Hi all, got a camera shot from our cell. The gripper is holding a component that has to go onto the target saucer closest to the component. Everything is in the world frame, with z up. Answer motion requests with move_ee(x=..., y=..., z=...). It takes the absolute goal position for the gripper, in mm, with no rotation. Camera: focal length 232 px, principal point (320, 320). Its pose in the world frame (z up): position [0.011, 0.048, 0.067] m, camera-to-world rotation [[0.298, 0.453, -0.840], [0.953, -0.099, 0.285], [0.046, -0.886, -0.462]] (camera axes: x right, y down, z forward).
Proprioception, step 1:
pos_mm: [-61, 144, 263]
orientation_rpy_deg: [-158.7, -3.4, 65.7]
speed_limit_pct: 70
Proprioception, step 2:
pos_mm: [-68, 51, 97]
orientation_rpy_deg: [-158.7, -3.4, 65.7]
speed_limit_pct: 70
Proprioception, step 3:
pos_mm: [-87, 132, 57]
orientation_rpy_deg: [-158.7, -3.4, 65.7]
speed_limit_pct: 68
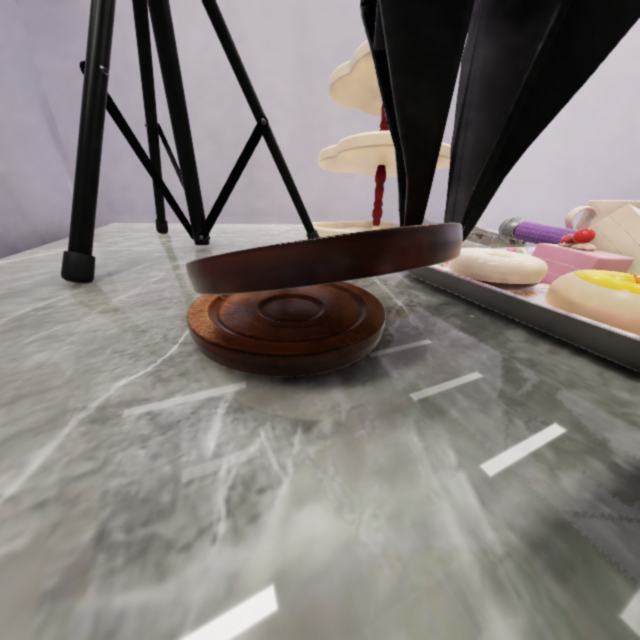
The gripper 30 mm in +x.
move_ee(x=-57, y=132, z=57)
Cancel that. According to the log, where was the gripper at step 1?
[-61, 144, 263]
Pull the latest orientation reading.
[-158.7, -3.4, 65.7]
